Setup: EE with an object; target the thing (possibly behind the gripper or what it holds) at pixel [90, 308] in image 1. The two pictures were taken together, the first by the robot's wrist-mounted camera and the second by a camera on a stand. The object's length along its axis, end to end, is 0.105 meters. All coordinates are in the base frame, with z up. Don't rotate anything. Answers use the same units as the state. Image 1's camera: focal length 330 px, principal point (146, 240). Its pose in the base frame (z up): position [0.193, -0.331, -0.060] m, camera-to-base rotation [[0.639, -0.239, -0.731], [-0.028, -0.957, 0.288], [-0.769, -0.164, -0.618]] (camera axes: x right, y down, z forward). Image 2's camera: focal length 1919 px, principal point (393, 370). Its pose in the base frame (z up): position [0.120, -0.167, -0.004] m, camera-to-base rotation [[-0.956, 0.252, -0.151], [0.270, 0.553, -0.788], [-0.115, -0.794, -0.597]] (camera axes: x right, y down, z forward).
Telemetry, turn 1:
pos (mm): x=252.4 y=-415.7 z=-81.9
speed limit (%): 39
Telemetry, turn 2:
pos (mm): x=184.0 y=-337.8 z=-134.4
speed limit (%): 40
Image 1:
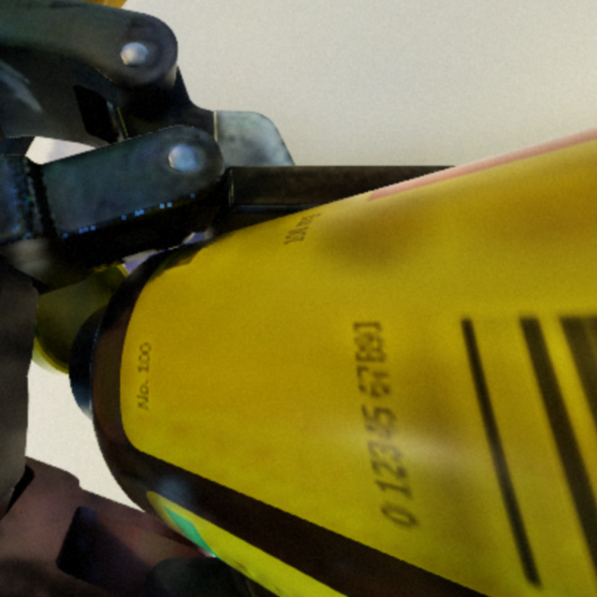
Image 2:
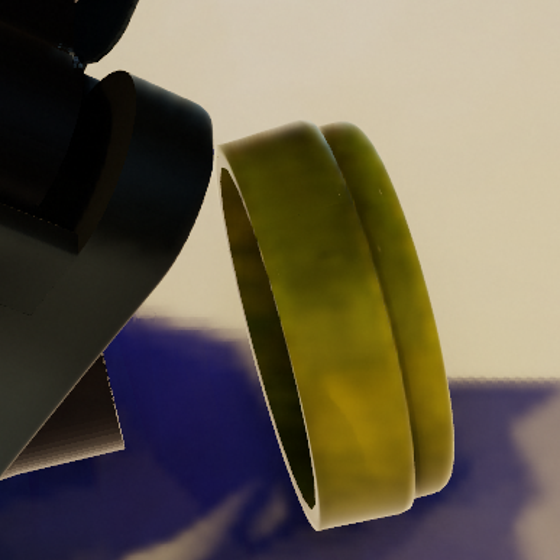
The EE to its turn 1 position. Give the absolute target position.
x=252.4 y=-415.7 z=-81.9
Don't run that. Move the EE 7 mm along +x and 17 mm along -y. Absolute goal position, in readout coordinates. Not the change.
x=191.0 y=-354.8 z=-134.4
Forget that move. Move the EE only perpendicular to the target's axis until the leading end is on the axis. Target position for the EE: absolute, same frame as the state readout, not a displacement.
x=184.0 y=-322.8 z=-133.6
